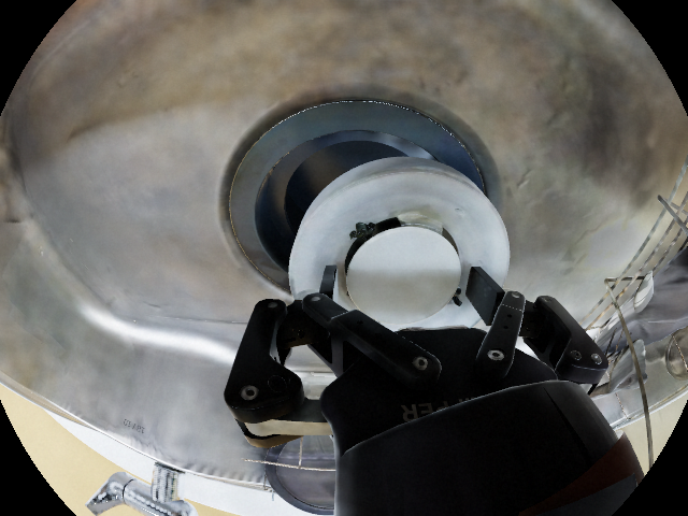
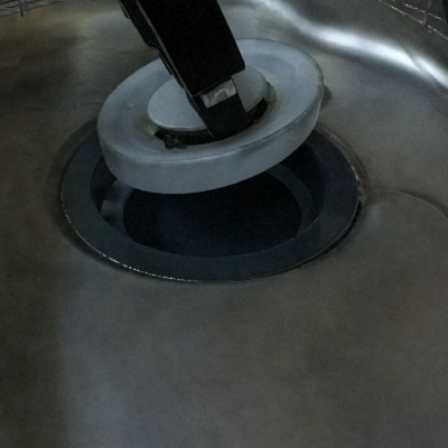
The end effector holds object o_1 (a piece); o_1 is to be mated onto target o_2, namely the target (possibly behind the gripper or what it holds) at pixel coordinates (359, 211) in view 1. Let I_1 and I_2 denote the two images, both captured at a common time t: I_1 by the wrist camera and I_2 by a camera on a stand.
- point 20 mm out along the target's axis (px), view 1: [359, 227]
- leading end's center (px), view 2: [207, 113]
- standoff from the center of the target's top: 51.6 mm

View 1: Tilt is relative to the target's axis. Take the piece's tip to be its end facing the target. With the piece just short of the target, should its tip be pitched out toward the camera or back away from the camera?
Out toward the camera

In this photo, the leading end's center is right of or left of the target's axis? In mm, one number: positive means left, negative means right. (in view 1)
-26.8

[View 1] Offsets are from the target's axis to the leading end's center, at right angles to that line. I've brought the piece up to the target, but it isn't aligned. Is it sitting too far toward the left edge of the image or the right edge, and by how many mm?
The right edge, 26.8 mm
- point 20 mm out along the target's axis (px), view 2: [211, 179]
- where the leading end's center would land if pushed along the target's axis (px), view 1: [393, 218]
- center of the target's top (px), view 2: [211, 203]
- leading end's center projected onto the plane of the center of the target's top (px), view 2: [206, 177]
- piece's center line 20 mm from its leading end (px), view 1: [408, 282]
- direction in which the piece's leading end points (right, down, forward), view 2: [0.21, 0.54, 0.81]
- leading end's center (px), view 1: [402, 265]

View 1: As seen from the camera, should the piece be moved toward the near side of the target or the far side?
near
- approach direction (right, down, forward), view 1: [0.02, -0.72, 0.70]
